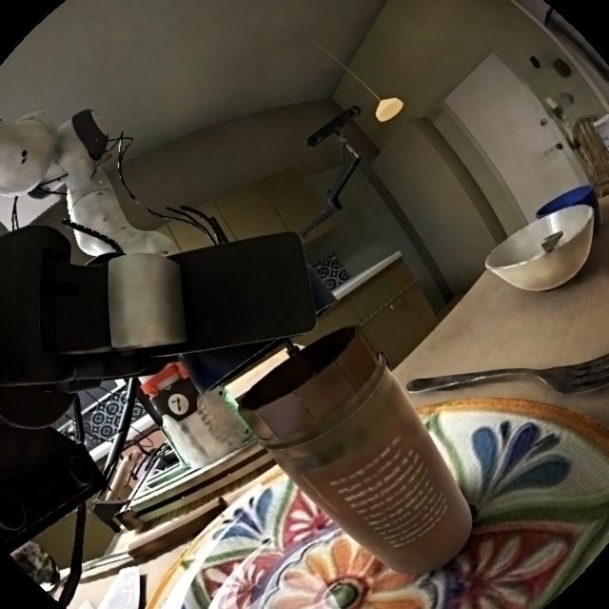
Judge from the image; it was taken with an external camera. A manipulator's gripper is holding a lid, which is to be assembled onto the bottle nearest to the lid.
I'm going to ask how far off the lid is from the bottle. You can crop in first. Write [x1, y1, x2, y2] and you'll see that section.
[160, 200, 460, 500]
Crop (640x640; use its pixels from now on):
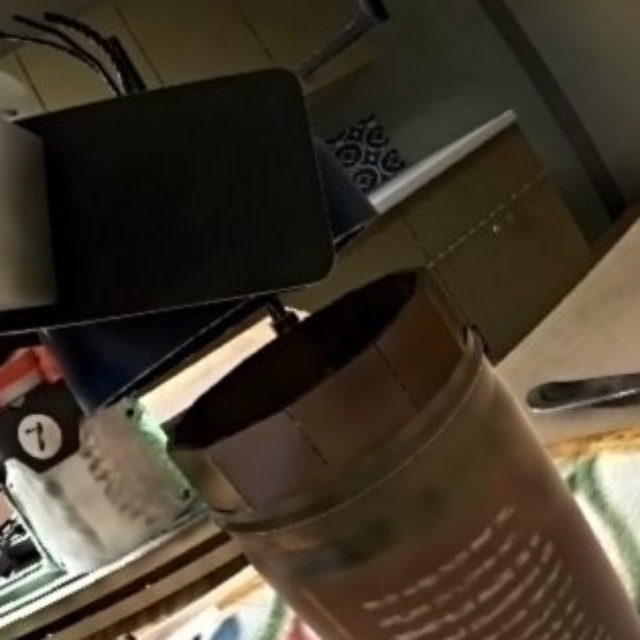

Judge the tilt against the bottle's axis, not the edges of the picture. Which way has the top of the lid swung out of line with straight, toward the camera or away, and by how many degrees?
Away from the camera, 7.1°

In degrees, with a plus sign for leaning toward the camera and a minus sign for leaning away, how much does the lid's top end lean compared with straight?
-7.1°

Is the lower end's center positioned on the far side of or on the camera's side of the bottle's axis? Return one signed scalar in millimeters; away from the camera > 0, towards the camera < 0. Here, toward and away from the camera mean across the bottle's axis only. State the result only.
3.0

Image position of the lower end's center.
(236, 319)

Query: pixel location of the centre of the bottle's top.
(292, 352)

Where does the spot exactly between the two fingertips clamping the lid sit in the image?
(323, 211)

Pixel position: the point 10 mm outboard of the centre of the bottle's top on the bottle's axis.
(252, 293)

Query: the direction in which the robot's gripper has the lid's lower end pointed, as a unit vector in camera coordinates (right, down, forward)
[0.58, 0.81, -0.10]

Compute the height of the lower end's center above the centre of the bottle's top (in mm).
8.0 mm

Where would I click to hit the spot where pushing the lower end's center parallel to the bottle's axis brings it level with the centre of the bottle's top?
(266, 364)

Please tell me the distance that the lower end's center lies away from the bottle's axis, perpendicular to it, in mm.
5.0 mm
